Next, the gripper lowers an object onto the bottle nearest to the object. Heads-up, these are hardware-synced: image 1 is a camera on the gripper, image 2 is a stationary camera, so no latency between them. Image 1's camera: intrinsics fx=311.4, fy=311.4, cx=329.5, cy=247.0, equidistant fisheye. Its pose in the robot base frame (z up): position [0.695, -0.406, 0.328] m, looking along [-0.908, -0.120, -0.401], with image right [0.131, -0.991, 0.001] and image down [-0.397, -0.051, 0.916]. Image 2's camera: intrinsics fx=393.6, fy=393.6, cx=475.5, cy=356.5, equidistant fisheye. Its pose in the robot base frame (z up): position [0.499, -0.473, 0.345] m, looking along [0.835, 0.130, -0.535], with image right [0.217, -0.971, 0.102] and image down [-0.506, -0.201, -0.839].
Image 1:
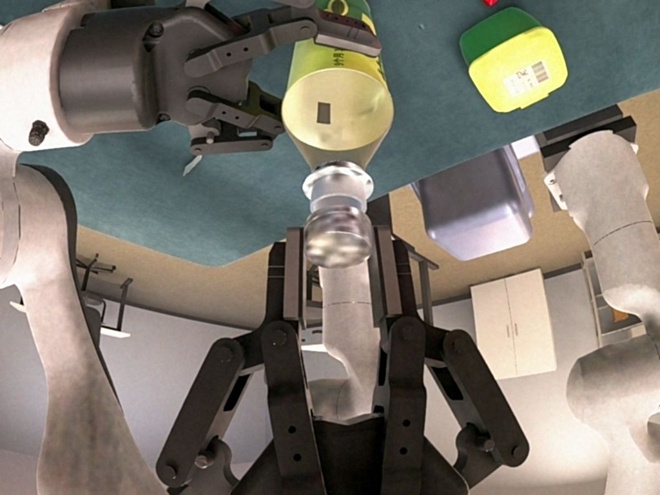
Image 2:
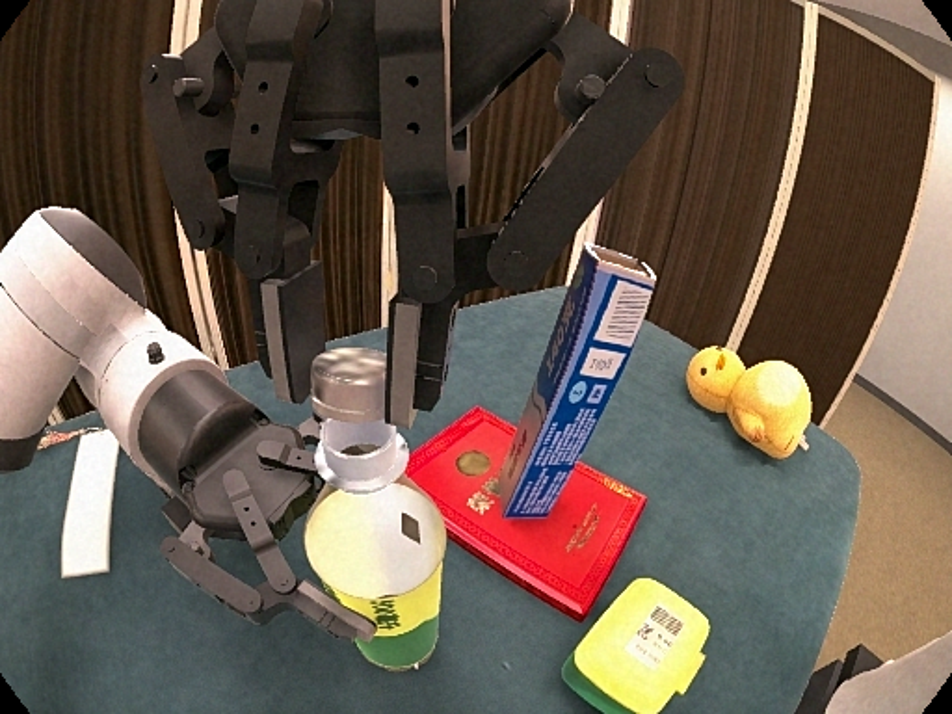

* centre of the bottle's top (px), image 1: (338, 209)
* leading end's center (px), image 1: (337, 228)
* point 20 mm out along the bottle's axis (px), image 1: (339, 251)
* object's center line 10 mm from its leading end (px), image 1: (338, 247)
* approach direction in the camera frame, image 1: [0.00, -0.92, 0.40]
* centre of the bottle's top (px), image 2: (357, 429)
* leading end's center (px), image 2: (355, 399)
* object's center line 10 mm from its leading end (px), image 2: (356, 369)
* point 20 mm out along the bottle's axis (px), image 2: (352, 379)
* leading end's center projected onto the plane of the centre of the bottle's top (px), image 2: (358, 424)
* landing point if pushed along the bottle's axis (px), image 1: (337, 206)
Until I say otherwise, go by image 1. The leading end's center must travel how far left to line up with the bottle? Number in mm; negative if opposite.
-1
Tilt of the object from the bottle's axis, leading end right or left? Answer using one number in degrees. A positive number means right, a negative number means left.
-2.0
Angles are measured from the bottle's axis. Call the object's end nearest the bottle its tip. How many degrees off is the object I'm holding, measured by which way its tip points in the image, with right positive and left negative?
-2.0°
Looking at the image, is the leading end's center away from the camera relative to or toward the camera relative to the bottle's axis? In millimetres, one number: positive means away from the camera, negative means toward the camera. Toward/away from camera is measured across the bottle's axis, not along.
-3
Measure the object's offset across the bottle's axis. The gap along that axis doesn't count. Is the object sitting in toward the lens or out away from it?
in
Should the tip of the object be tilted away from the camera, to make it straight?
No
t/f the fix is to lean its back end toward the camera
false
